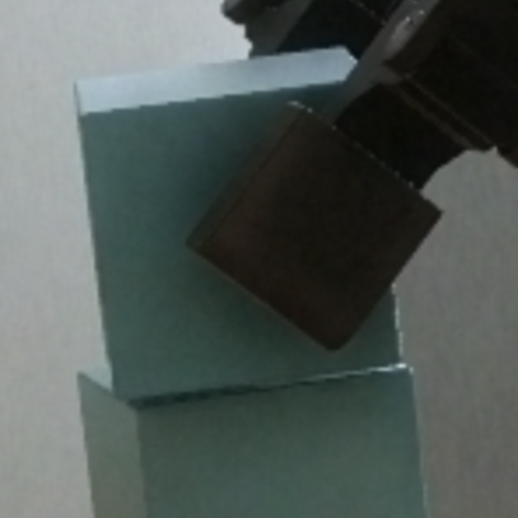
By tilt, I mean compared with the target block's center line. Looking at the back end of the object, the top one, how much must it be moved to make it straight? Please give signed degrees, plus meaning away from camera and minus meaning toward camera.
+1.9°
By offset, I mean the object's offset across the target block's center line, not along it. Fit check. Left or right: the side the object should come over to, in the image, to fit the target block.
Left
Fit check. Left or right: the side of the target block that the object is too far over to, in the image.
Right
